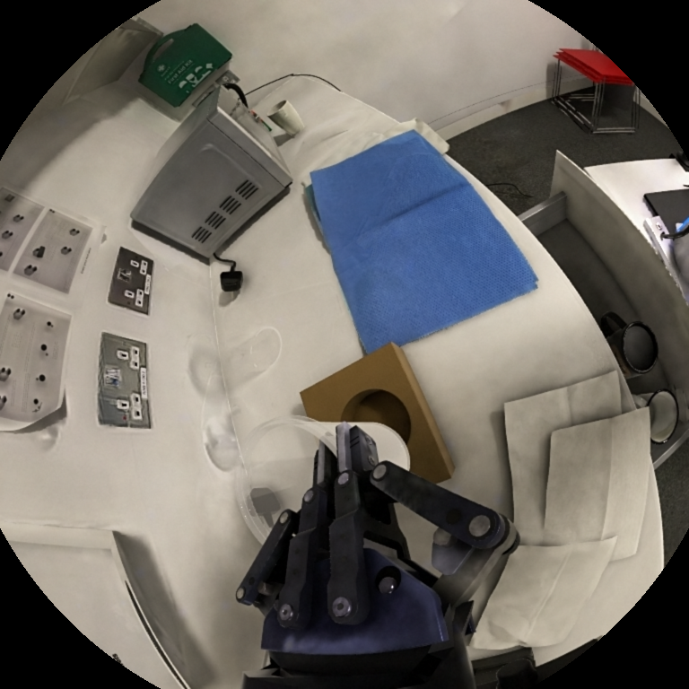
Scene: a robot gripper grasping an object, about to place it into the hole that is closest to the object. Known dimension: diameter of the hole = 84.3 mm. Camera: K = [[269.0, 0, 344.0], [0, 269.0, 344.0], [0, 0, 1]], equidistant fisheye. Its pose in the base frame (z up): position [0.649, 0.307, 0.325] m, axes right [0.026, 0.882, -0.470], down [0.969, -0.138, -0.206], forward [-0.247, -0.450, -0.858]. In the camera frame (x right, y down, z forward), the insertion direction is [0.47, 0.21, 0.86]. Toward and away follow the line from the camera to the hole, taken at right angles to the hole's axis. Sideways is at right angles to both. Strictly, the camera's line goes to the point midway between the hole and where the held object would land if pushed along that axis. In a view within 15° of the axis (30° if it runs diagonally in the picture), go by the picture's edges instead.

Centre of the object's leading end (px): (371,460)
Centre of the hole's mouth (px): (373,426)
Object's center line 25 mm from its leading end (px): (361,466)
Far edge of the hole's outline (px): (341,437)
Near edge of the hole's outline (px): (408,413)
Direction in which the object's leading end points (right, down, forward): [0.47, 0.20, 0.86]
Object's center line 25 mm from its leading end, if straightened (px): (361,465)
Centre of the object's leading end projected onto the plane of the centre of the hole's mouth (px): (381,456)
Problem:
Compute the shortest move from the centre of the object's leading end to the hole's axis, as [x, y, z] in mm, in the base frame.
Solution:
[-33.2, -8.1, 0.0]
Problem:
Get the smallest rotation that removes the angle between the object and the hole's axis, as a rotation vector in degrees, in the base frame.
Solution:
[0, -1, 0]
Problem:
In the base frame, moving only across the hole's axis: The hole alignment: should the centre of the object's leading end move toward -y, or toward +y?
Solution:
-y
